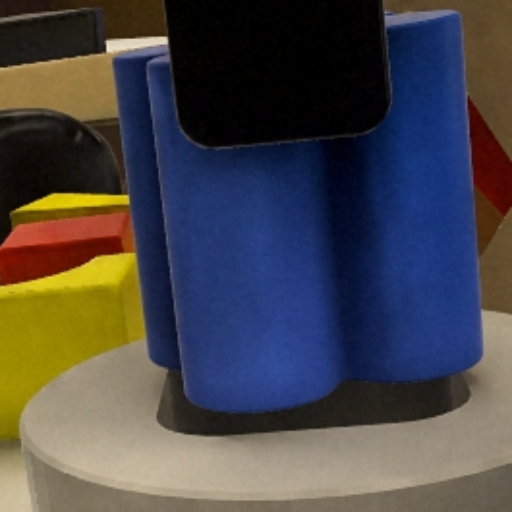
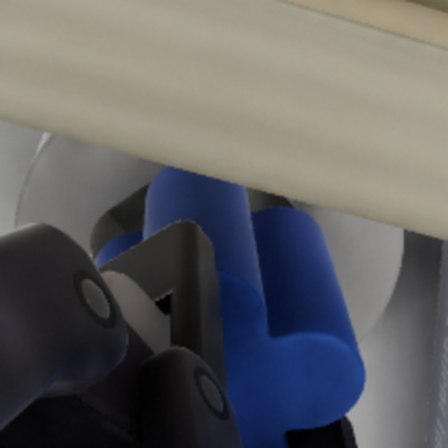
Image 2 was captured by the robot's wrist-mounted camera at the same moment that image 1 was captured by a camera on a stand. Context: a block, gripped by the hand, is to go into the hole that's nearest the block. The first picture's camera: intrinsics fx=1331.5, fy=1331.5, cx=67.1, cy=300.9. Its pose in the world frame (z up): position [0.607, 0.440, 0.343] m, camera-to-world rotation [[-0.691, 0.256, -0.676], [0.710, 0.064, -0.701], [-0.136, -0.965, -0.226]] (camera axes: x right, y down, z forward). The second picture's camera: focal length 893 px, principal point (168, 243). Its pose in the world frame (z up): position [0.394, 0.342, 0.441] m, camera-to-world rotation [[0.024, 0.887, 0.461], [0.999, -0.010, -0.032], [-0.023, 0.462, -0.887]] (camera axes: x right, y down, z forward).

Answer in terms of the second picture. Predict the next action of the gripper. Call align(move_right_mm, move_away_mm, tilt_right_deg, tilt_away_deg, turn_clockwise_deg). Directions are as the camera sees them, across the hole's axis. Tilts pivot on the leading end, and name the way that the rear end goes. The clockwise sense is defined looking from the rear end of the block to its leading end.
align(-0.1, 0.4, -1, -1, 19)
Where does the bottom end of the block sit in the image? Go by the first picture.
(307, 355)
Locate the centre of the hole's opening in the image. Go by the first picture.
(307, 380)
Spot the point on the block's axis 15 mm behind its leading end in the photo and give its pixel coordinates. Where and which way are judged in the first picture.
(295, 239)
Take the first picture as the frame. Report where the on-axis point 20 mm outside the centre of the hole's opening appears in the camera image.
(292, 226)
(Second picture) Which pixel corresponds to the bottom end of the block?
(208, 260)
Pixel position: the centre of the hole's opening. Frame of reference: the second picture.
(207, 254)
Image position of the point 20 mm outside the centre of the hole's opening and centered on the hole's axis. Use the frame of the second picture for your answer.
(209, 309)
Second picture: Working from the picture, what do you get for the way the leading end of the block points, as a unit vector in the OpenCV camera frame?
[0.01, -0.48, 0.88]
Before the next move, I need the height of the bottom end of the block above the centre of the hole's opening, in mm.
3
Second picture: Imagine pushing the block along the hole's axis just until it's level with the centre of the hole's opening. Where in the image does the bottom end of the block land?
(208, 252)
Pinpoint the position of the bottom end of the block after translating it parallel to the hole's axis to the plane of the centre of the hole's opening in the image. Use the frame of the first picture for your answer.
(309, 379)
